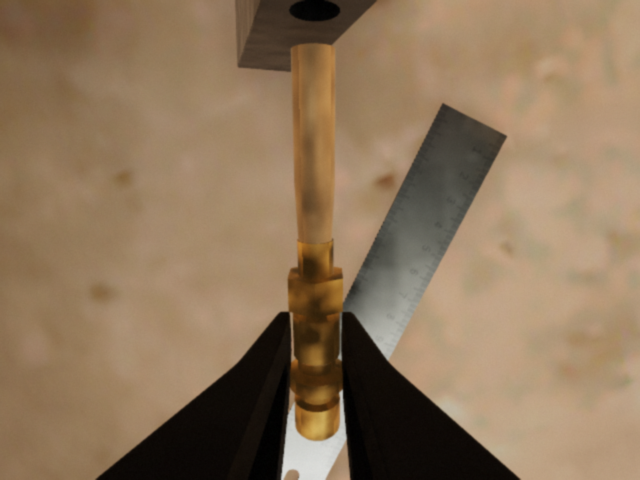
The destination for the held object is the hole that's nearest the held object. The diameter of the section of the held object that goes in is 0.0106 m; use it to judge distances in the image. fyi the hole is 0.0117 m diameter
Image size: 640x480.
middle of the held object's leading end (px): (313, 48)
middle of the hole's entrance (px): (314, 11)
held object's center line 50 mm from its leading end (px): (315, 248)
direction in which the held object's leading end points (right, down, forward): [-0.01, -0.97, -0.25]
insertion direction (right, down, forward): [0.00, -0.99, -0.17]
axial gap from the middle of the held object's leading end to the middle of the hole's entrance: 7.3 mm
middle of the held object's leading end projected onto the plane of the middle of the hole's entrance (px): (313, 16)
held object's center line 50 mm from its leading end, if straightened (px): (313, 251)

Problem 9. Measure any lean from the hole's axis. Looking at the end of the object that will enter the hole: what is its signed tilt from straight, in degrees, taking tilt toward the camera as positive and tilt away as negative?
5°

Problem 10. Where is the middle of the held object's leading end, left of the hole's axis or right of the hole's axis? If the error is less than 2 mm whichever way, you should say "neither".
neither

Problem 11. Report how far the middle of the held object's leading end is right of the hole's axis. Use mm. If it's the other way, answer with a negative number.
-0.4

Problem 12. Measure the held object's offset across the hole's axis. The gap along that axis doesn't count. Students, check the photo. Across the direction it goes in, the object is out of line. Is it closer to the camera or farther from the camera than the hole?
Farther

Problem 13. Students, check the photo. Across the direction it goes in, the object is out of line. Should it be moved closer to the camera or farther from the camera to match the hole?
Closer

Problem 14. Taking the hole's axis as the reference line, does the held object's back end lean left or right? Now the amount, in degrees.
right, 1°
